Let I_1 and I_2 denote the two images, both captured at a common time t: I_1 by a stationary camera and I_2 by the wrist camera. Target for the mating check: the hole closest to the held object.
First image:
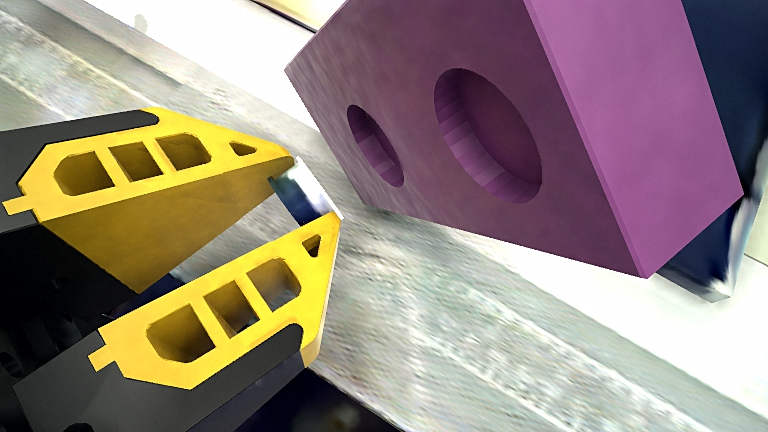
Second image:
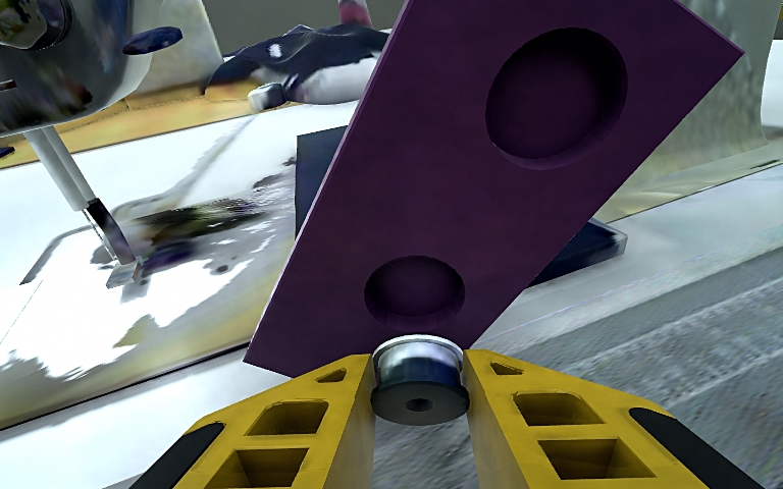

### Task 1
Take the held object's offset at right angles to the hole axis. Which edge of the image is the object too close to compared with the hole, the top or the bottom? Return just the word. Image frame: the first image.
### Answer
bottom
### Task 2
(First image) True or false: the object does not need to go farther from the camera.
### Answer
True
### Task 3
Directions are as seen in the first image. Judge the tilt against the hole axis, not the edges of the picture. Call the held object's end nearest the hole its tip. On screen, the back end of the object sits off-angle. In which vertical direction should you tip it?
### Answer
Up
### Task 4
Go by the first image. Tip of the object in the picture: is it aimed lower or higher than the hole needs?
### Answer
higher
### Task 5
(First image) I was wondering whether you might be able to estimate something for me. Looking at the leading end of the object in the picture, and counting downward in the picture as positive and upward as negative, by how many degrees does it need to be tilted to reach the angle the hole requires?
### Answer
+3°
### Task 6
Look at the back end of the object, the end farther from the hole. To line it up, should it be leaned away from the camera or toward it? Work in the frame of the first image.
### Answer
Toward it
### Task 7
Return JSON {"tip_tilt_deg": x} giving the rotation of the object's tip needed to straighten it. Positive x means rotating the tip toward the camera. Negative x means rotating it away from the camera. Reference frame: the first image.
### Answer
{"tip_tilt_deg": -9}
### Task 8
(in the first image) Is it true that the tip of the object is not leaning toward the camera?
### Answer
No
